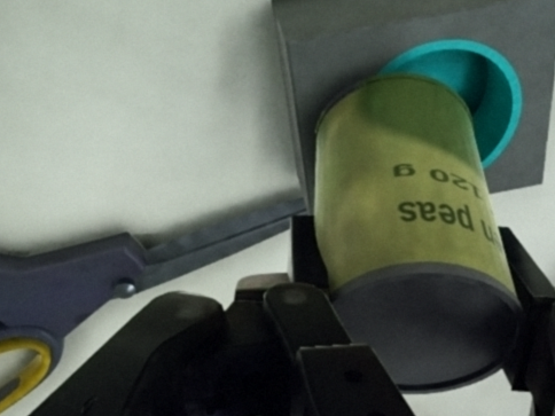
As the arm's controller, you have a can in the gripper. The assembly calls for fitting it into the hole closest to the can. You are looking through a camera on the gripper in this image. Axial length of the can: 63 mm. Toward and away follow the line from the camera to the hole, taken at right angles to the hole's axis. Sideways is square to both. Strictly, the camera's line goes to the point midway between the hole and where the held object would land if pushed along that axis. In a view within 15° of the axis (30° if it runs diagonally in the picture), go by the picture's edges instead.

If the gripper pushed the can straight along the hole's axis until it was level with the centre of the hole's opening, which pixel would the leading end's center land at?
[387, 128]
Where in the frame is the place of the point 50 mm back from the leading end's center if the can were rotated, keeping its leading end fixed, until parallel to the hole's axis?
[458, 269]
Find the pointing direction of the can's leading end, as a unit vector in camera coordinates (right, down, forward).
[0.04, -0.67, 0.74]
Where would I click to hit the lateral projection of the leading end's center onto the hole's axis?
[443, 132]
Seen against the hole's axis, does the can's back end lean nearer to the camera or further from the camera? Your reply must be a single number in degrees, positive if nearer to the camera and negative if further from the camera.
-1
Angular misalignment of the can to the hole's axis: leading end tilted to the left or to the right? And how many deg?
right, 12°
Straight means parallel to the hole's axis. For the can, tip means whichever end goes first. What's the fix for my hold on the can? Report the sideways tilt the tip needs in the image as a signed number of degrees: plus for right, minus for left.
-12°
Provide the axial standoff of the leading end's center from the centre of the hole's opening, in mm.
5.4 mm
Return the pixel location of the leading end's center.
[393, 138]
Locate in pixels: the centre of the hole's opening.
[436, 121]
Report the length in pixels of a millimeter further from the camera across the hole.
2.8
